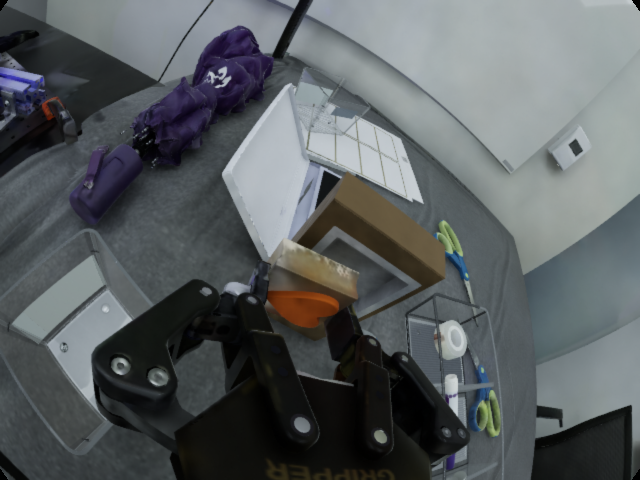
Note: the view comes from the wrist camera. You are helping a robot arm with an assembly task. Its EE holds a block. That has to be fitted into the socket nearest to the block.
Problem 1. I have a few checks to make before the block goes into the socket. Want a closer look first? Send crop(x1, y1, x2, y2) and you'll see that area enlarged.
crop(140, 90, 450, 400)
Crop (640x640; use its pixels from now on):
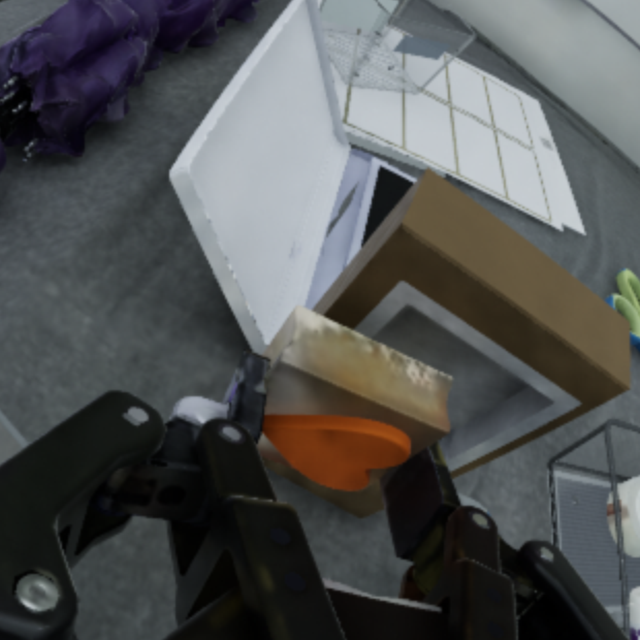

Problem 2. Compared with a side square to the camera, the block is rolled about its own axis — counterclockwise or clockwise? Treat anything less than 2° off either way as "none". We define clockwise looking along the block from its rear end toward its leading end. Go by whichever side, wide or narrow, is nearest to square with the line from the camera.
clockwise

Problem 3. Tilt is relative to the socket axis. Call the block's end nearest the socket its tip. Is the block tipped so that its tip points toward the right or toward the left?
Its tip points toward the left.

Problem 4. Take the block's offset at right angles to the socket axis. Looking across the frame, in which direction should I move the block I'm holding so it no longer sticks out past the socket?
To the right.

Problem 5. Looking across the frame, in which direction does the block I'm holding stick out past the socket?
To the left.

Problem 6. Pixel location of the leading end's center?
(337, 385)

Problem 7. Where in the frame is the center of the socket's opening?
(430, 395)

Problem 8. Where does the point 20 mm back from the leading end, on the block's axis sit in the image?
(324, 443)

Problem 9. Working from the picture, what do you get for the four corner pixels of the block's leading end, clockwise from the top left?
(297, 302), (454, 376), (366, 445), (236, 391)

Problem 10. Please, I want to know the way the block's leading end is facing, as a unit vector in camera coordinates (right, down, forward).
[0.13, -0.72, 0.68]

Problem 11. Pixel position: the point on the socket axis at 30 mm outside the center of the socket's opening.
(403, 480)

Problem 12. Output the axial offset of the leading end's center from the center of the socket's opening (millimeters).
8.4 mm

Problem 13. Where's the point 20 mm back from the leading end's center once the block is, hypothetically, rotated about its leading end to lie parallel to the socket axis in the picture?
(312, 440)

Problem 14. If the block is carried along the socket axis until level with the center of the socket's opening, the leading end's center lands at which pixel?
(346, 364)

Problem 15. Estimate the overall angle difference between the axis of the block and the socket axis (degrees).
10°
